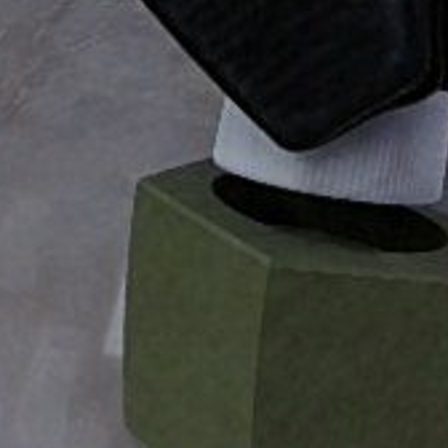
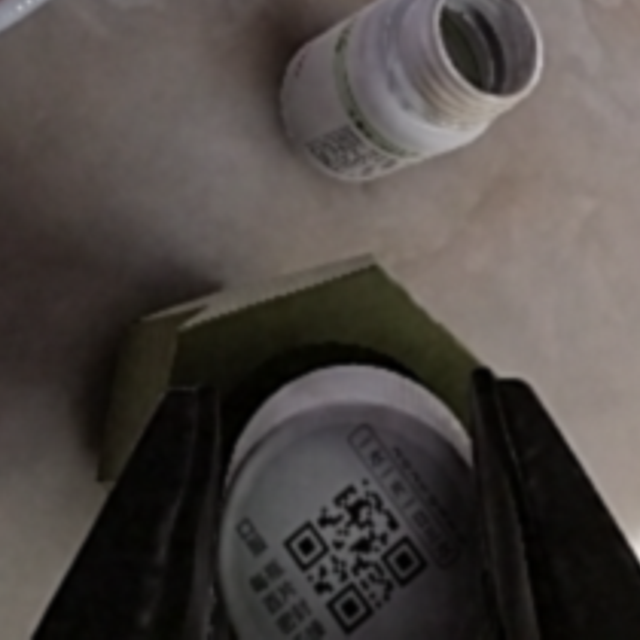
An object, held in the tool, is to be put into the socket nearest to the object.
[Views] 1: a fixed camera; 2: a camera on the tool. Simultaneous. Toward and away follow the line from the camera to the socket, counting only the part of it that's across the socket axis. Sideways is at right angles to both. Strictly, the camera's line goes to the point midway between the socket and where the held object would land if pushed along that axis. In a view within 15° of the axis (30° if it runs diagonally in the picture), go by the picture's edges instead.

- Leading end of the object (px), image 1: (326, 177)
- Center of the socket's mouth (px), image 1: (331, 207)
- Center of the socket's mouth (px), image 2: (332, 492)
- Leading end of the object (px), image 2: (355, 505)
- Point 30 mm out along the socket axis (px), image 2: (329, 602)
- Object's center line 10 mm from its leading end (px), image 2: (355, 547)
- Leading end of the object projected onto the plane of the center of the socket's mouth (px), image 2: (354, 495)
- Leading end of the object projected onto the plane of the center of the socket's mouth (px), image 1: (319, 209)
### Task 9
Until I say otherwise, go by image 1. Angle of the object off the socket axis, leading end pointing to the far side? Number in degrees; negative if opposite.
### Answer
-3.1
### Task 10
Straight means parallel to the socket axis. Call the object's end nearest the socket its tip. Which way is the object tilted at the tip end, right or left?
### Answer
Right
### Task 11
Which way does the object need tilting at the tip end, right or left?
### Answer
Left
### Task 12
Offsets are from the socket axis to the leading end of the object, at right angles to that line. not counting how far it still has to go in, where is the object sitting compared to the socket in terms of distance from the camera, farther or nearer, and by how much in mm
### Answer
nearer, 1.9 mm
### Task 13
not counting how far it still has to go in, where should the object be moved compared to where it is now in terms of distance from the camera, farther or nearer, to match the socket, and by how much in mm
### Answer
farther, 1.9 mm
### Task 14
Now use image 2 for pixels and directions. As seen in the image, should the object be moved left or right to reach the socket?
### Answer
Left
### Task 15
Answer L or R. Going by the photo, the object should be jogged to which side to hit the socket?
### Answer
L
